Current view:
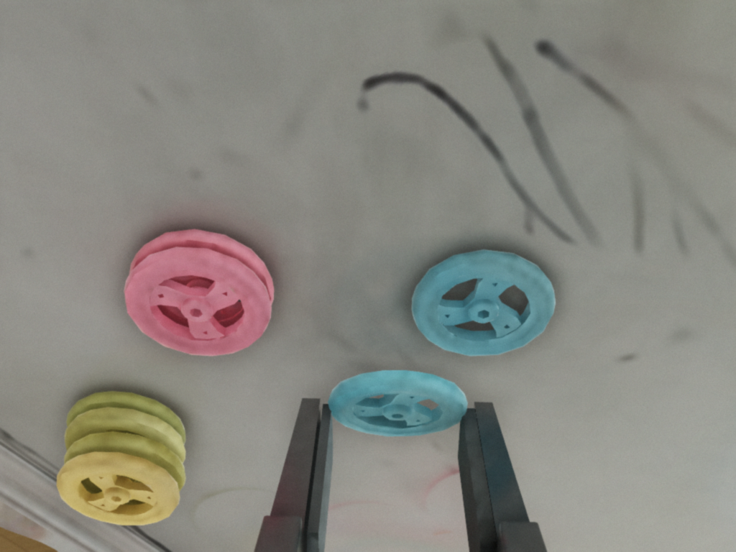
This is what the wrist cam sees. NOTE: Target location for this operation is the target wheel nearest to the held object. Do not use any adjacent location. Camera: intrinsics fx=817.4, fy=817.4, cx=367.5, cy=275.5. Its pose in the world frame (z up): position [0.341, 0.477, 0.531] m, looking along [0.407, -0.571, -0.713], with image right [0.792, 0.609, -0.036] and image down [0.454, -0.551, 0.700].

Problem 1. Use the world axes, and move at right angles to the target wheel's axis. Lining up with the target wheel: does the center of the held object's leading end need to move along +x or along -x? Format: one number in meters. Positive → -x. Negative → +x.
-0.0027
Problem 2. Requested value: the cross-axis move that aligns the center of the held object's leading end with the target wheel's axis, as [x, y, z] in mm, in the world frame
[2.7, 25.5, 0.0]
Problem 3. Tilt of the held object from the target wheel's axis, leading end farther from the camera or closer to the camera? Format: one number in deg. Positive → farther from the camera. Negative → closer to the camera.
-14
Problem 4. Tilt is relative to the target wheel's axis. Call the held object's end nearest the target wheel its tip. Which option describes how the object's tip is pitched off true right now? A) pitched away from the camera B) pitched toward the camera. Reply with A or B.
B
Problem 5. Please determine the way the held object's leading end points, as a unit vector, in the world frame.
[-0.15, 0.19, -0.97]
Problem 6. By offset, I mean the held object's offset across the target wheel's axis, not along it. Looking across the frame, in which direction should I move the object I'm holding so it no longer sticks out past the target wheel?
To the right.
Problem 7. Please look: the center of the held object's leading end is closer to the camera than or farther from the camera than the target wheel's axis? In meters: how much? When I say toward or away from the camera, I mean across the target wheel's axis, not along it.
Farther, 0.0170 m
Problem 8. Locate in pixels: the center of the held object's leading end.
(397, 394)
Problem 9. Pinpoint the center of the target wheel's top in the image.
(483, 314)
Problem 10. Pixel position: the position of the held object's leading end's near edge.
(393, 365)
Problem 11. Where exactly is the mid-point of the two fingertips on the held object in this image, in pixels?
(396, 430)
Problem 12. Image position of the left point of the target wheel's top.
(412, 316)
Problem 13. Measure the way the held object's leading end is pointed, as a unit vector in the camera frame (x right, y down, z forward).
[0.03, -0.85, 0.52]
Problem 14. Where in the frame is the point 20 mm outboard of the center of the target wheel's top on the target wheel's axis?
(489, 389)
